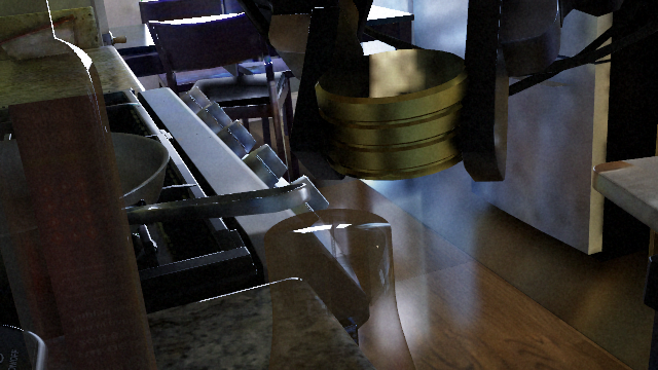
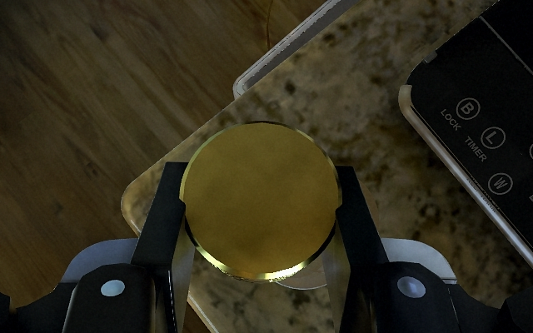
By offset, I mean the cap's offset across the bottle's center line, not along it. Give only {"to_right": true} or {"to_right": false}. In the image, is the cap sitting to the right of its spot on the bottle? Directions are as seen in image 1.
{"to_right": true}

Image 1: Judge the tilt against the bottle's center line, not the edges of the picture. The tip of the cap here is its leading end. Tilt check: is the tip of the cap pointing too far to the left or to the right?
right

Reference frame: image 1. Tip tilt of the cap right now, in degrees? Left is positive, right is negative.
-3°

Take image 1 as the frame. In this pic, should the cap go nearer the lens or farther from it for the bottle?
Farther

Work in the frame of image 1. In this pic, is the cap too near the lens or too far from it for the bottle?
Too near

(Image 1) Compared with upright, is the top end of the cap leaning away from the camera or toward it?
toward
